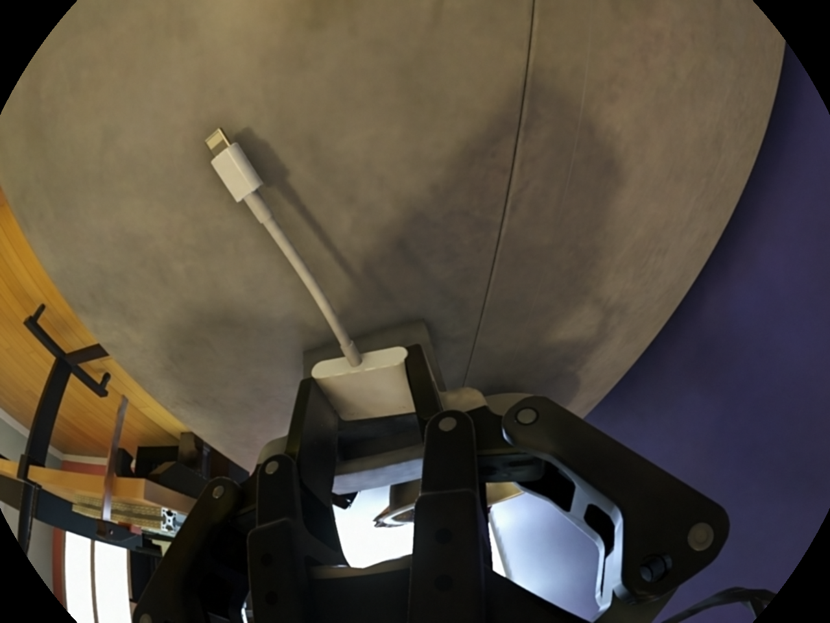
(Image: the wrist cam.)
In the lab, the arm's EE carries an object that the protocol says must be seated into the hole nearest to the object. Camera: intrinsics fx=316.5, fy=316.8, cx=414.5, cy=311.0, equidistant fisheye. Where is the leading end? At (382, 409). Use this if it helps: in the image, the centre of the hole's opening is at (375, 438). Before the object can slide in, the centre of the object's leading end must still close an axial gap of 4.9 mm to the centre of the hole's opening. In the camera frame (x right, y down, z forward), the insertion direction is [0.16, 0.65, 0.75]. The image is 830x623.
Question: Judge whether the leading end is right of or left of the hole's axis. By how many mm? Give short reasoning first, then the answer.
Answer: Leading end at (382, 409), hole at (375, 438)
Gap along the axis ≈ 4.9 mm
Pushed straight in, it lands at (385, 413)
Its miss has a component of 8.5 px right
Scale that way ≈ 2.34 px/mm
Offset = 8.5 / 2.34 = 3.6 mm
Final answer: right, 3.6 mm

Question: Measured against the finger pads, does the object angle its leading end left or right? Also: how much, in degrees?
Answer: right, 1°

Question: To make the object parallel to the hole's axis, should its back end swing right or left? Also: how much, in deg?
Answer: right, 7°

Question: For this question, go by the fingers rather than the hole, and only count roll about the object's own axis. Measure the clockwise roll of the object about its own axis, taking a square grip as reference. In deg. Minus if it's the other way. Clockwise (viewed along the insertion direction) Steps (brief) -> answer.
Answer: Across its leading end, its midline runs from (341, 414) to (427, 402)
Square in the fingers, that would run from (340, 421) to (426, 395)
So it's rolled about 11° clockwise
Final answer: 11

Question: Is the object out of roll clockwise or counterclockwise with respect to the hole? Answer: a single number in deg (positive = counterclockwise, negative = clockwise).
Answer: -11

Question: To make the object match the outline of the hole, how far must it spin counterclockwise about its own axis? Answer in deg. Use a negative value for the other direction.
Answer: 11

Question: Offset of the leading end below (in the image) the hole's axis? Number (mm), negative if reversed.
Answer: -11.1

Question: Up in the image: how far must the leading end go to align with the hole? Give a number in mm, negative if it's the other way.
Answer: -11.1

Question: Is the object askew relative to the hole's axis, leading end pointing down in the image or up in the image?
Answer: down
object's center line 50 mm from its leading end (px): (327, 314)
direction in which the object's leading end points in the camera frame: [0.28, 0.78, 0.57]
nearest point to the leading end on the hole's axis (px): (372, 434)
